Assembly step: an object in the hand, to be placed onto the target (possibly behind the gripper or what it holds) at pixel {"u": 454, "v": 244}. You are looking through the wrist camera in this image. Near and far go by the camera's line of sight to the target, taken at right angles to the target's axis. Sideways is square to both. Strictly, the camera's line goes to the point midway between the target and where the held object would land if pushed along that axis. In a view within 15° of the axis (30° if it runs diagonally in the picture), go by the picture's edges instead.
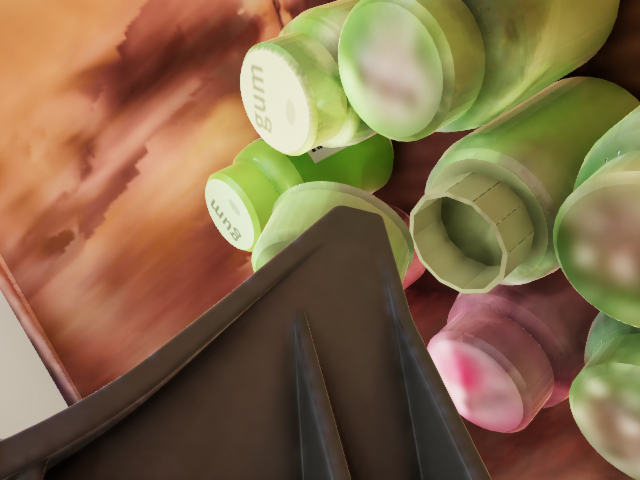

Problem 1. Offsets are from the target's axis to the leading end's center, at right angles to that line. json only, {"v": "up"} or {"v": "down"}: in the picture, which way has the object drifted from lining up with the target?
{"v": "up"}

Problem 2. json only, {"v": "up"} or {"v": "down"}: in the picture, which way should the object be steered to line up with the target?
{"v": "down"}

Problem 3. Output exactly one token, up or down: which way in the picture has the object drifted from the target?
up

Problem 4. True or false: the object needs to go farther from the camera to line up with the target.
False

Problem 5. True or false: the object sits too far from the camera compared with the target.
True

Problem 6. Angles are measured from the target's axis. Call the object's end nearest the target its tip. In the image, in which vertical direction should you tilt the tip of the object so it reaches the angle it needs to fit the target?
Down

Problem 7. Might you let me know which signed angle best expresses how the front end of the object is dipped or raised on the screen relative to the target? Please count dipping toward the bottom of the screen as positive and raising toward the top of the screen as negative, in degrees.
-26°

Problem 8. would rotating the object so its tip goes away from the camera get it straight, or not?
no
